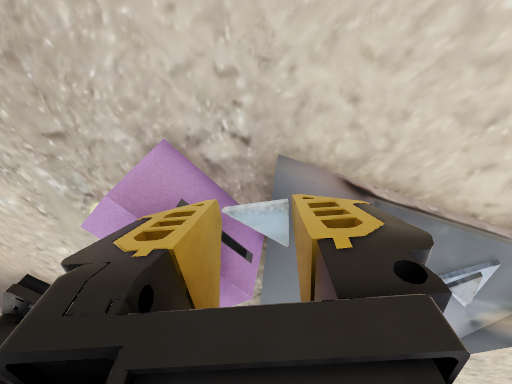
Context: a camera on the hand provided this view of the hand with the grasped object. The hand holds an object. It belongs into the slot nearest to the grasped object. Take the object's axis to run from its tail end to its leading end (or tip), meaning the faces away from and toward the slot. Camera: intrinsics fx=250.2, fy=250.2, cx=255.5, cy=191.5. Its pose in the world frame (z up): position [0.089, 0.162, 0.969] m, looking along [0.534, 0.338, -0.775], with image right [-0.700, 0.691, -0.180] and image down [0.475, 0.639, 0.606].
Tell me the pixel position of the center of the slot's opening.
(218, 232)
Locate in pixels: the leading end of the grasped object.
(257, 228)
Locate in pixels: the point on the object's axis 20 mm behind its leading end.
(282, 205)
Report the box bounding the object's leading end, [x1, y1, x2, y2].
[221, 207, 288, 248]
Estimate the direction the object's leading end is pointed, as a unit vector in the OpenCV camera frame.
[-0.61, 0.63, 0.48]
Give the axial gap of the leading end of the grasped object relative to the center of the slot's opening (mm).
24.7 mm
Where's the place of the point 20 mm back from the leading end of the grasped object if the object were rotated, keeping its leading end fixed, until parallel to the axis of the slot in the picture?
(286, 212)
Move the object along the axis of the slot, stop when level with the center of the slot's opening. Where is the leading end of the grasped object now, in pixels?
(226, 245)
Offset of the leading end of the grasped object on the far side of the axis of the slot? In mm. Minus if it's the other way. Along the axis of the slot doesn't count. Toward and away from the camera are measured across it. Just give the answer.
+0.8
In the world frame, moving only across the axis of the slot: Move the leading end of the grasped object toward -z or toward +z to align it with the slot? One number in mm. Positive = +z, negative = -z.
-3.7
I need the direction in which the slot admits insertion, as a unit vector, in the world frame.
[1.00, 0.00, 0.00]
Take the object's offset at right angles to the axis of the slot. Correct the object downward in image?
No
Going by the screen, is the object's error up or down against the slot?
The error is down on the screen.
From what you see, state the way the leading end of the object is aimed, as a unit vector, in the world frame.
[0.98, 0.14, 0.12]
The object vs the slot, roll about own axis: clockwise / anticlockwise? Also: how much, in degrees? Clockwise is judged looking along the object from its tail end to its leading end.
Anticlockwise, 7°
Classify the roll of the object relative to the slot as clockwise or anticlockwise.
Anticlockwise
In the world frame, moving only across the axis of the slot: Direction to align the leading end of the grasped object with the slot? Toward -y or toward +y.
-y
